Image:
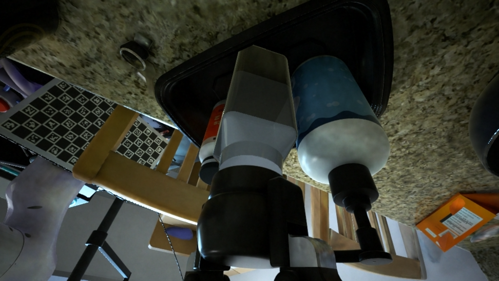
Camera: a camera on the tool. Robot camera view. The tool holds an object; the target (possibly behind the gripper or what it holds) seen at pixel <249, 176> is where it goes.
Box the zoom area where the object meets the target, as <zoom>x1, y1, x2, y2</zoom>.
<zoom>200, 111, 370, 281</zoom>
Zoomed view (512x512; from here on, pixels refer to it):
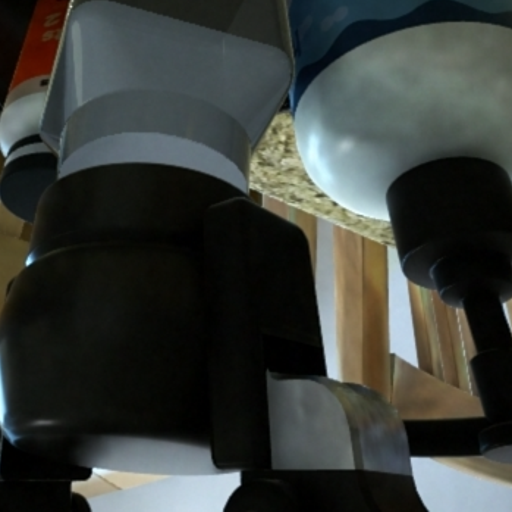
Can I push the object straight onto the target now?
Not yet. Swing the object's rear end 4° towards the camera, pivoting on its leading end. Then slide it straight on.
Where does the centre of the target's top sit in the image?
(151, 195)
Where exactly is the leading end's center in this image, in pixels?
(150, 221)
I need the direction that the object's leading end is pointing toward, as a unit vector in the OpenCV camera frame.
[0.08, -0.77, 0.63]
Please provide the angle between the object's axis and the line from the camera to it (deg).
63°
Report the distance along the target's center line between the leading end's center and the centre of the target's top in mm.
6.4 mm
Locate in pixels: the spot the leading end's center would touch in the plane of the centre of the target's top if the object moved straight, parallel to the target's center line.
(153, 195)
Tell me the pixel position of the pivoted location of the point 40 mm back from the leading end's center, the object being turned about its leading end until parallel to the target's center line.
(132, 436)
